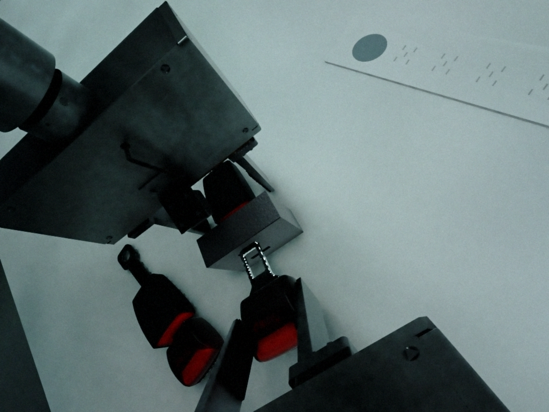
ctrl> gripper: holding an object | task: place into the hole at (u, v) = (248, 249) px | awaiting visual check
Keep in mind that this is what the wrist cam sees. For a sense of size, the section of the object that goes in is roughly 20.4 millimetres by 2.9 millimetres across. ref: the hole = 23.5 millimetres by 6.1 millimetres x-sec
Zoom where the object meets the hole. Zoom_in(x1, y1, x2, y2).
zoom_in(190, 210, 330, 350)
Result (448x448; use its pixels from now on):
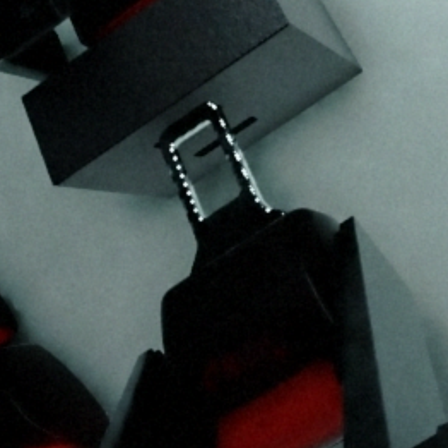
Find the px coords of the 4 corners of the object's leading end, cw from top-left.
x=157, y=133, x=209, y=97, x=214, y=99, x=162, y=135
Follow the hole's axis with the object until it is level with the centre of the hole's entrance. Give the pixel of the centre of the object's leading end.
x=181, y=107
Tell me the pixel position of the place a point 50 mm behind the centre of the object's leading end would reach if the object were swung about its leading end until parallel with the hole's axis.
x=265, y=287
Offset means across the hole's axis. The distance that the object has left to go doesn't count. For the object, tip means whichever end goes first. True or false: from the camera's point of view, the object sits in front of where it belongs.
True
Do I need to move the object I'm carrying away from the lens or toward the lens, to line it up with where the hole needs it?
I need to move it away from the lens.
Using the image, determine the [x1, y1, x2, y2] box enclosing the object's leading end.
[157, 97, 214, 135]
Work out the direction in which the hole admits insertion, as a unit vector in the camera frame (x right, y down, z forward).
[-0.44, -0.78, 0.45]
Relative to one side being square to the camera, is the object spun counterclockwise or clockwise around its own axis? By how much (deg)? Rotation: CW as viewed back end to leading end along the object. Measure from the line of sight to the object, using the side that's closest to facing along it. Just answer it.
Counterclockwise, 23 degrees
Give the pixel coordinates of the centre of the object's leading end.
x=185, y=116
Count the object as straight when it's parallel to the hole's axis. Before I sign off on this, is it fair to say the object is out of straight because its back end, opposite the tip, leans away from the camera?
No
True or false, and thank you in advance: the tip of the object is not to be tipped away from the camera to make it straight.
True
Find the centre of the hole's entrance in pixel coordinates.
x=188, y=126
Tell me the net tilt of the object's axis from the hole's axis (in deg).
6 degrees
